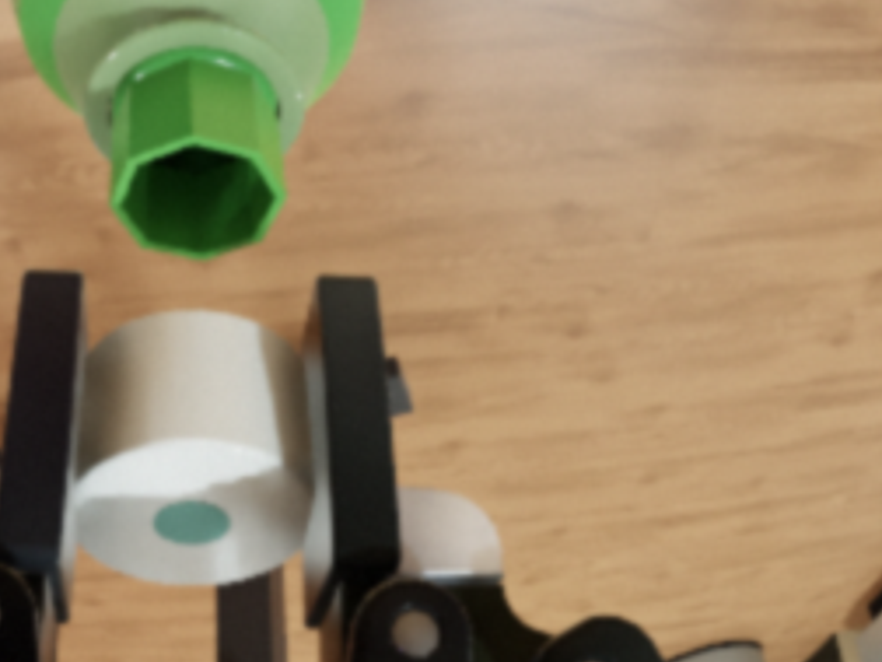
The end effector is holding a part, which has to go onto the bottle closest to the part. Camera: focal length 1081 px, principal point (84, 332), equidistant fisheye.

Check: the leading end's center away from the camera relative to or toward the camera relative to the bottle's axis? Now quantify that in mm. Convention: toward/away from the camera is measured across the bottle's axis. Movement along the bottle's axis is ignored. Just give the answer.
Away, 6.6 mm

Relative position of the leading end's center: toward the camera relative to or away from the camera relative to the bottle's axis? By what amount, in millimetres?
Away, 6.6 mm

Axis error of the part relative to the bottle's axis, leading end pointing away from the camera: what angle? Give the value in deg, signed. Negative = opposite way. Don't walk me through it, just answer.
6

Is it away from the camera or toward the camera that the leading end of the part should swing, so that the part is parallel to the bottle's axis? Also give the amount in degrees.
Toward, 6°
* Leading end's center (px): (192, 389)
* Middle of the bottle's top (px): (198, 201)
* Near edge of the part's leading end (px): (190, 305)
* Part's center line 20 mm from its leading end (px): (191, 519)
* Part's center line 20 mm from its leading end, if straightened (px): (194, 528)
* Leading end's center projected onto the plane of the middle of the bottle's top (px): (189, 234)
